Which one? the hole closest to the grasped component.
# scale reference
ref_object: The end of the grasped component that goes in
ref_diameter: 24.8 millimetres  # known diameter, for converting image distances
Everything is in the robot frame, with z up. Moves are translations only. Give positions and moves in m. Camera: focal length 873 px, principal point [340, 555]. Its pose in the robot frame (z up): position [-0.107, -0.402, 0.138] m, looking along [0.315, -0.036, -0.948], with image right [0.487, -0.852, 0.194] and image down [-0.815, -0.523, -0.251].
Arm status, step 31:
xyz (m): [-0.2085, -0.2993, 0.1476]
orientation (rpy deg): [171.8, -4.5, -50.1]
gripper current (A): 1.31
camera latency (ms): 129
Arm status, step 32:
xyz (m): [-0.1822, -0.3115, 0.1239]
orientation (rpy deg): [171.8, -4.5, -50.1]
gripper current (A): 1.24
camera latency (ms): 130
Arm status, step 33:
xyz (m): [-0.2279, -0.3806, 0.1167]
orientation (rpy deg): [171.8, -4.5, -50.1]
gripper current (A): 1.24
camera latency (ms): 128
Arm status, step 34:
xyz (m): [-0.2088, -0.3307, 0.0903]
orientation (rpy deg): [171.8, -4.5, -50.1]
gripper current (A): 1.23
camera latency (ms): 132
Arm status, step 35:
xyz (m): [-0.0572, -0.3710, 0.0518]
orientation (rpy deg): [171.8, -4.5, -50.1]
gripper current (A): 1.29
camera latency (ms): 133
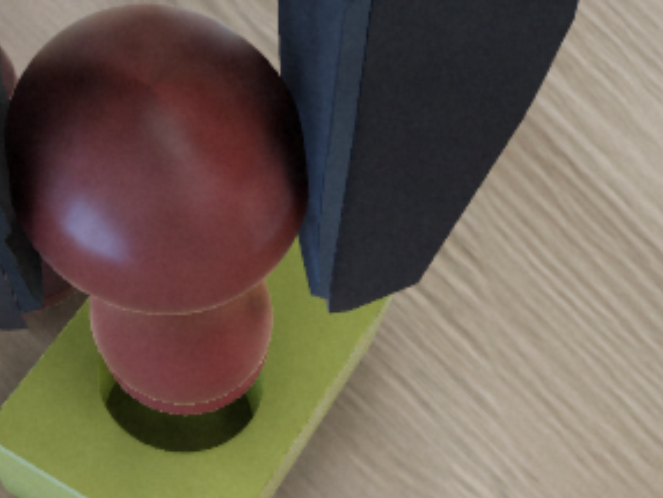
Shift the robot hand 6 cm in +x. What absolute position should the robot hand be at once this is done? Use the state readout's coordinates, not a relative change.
[0.0028, -0.3710, 0.0518]

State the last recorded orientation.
[171.8, -4.5, -50.1]

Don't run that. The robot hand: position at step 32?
[-0.1822, -0.3115, 0.1239]
